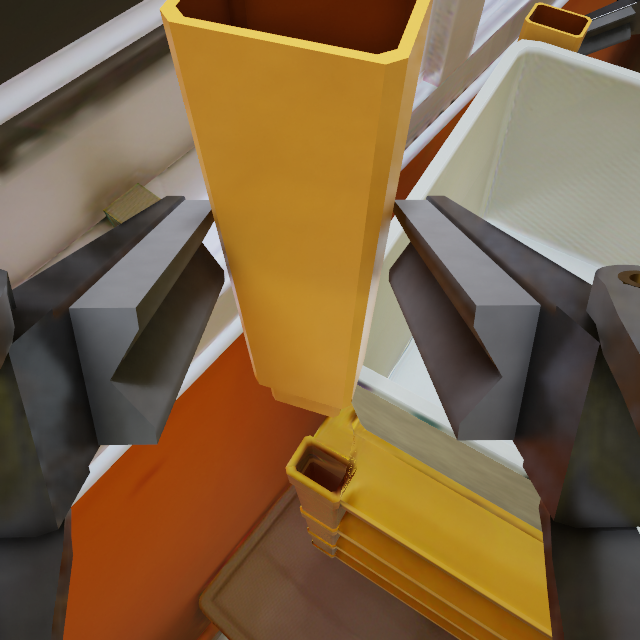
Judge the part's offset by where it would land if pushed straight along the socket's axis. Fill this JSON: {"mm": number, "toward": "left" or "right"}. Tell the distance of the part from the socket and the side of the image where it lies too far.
{"mm": 2.5, "toward": "left"}

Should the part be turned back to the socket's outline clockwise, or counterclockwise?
clockwise

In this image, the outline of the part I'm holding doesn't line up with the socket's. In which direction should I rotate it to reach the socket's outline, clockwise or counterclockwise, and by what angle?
Clockwise, 14°.

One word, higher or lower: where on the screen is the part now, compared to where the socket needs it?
higher

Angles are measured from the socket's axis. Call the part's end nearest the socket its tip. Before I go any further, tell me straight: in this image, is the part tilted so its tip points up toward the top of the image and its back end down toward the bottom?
No

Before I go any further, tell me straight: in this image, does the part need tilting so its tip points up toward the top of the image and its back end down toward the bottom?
Yes

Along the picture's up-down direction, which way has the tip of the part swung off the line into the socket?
Downward

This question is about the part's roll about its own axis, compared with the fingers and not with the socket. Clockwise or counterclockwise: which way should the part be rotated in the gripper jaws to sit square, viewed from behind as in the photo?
Counterclockwise
